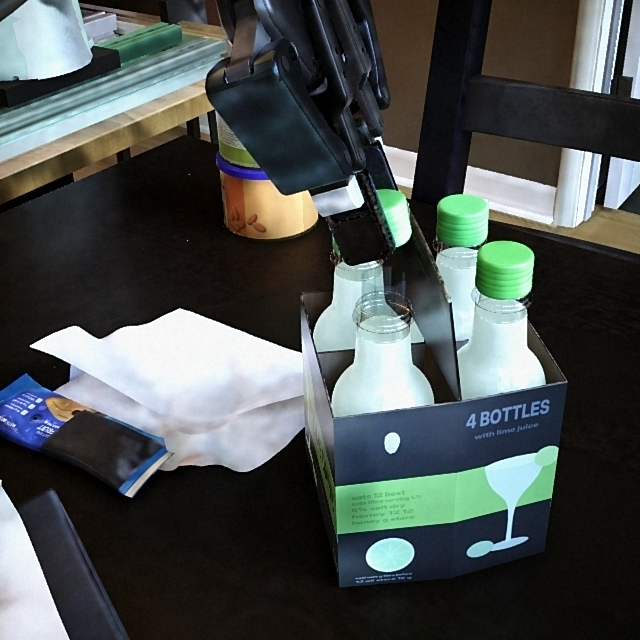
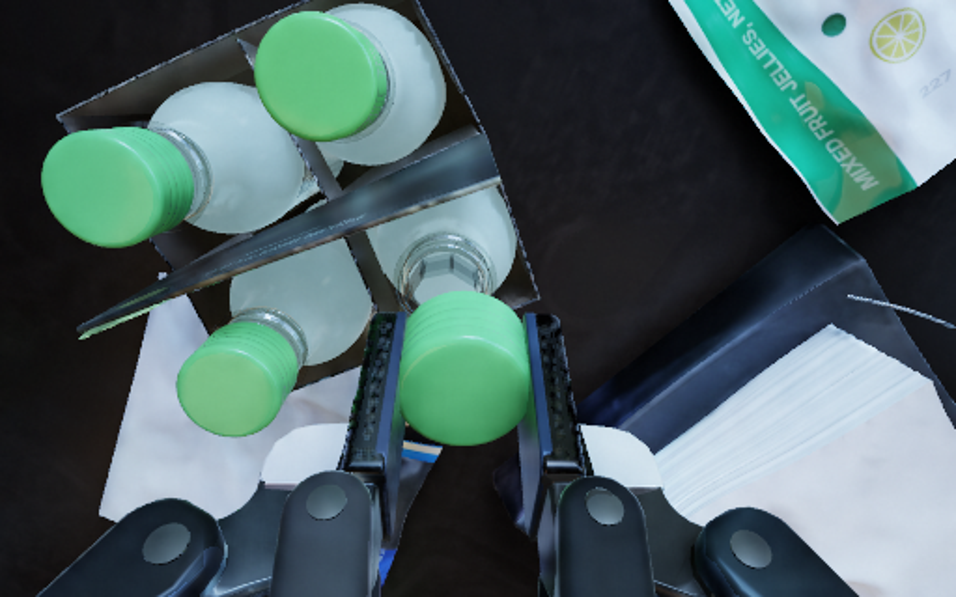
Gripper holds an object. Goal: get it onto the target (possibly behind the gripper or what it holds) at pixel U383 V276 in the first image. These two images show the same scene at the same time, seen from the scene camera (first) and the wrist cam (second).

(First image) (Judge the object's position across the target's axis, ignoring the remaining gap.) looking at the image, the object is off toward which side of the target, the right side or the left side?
the left side
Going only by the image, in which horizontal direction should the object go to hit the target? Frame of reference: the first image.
Rightward
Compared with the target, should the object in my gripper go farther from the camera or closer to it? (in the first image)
It should go farther from the camera.
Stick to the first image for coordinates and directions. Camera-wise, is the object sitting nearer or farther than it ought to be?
nearer
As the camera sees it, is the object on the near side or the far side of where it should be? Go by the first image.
the near side
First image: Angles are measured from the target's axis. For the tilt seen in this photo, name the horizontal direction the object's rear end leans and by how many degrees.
Left, 9°
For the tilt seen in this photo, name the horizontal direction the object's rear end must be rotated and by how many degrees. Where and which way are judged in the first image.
Right, 9°
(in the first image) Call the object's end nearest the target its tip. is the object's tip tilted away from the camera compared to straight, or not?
no
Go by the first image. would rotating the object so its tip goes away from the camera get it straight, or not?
yes
